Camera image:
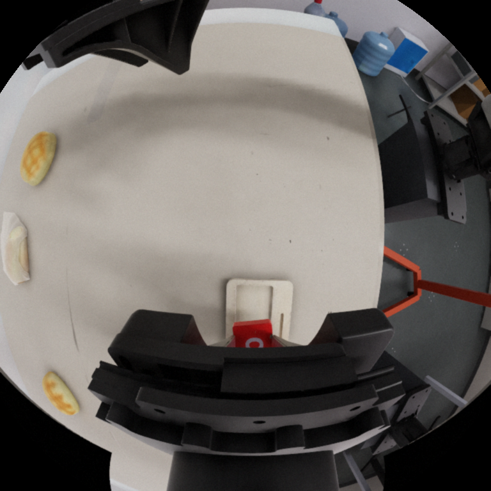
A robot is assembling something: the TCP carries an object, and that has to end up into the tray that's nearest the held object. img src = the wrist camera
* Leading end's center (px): x=253, y=337
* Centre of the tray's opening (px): x=253, y=320
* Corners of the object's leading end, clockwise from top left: x=233, y=322, x=270, y=318, x=273, y=350, x=237, y=353
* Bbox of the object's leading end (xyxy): [233, 318, 273, 353]
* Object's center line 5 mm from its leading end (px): x=253, y=339
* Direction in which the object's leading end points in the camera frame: [0.03, -0.01, 1.00]
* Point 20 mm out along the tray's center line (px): x=253, y=329
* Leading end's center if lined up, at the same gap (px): x=253, y=329
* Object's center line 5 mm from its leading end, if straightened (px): x=253, y=339
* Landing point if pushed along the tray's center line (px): x=253, y=327

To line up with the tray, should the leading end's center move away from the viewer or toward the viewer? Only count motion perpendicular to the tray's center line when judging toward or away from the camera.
Toward

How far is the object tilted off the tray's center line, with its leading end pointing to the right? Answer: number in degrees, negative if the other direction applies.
0.3

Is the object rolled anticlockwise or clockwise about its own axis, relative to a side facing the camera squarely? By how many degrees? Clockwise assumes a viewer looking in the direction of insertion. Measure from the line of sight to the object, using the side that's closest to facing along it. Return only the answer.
Anticlockwise, 4.0°

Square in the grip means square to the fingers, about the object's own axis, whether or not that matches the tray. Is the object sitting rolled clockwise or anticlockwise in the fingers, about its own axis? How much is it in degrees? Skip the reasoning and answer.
Anticlockwise, 6.3°

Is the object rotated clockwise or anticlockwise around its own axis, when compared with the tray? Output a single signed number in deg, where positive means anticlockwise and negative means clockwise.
8.1

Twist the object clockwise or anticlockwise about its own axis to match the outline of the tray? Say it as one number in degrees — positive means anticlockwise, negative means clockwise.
-8.1
